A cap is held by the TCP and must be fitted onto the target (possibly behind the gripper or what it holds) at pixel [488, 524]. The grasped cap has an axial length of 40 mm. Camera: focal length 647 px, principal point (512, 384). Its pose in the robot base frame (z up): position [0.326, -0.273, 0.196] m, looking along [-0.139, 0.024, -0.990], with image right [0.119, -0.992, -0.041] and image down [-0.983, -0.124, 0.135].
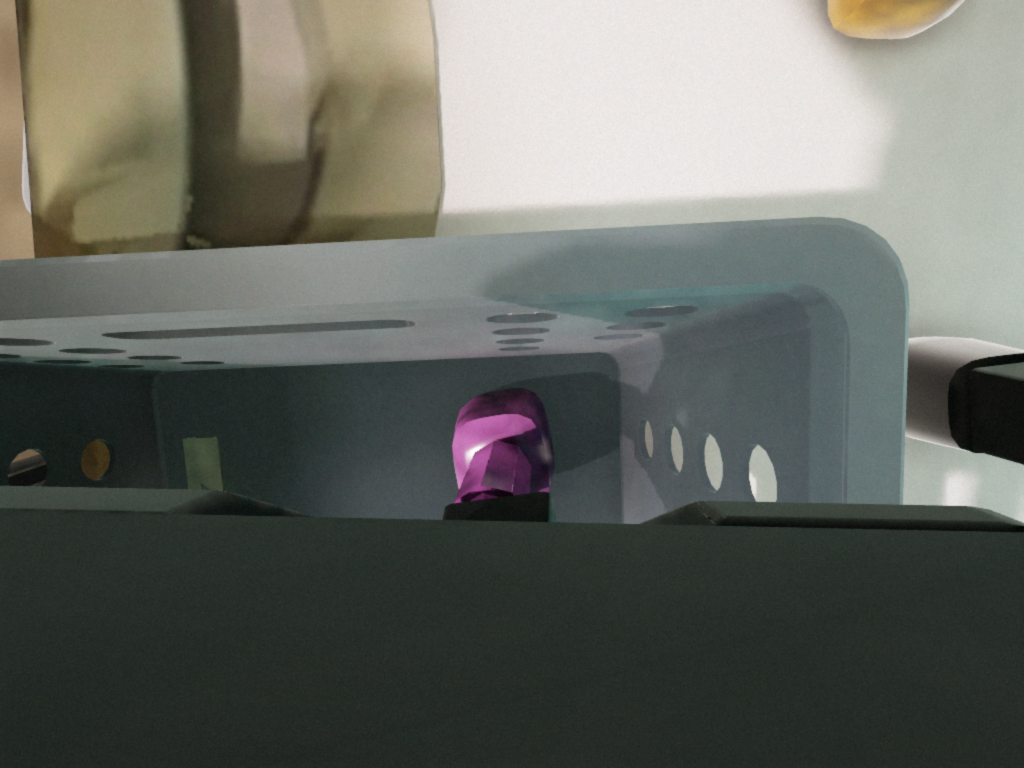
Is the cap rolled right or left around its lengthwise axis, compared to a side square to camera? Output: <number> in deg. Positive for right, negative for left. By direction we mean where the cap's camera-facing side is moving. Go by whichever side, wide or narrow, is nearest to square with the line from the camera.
-15.0
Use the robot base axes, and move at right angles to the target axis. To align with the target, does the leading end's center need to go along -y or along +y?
+y
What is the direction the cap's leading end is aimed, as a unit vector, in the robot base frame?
[0.17, 0.01, -0.99]
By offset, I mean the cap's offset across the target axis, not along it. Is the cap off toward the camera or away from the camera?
away from the camera
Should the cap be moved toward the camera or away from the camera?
toward the camera
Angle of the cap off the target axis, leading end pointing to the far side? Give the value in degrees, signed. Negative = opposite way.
-9.5
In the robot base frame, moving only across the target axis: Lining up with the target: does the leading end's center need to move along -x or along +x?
+x
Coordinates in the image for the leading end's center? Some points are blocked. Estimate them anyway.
(505, 546)
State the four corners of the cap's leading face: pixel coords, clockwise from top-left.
(442, 504), (551, 490), (567, 585), (463, 598)
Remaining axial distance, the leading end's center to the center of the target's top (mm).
3.2 mm
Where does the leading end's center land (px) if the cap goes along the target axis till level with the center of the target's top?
(506, 539)
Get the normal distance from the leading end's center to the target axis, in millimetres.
4.5
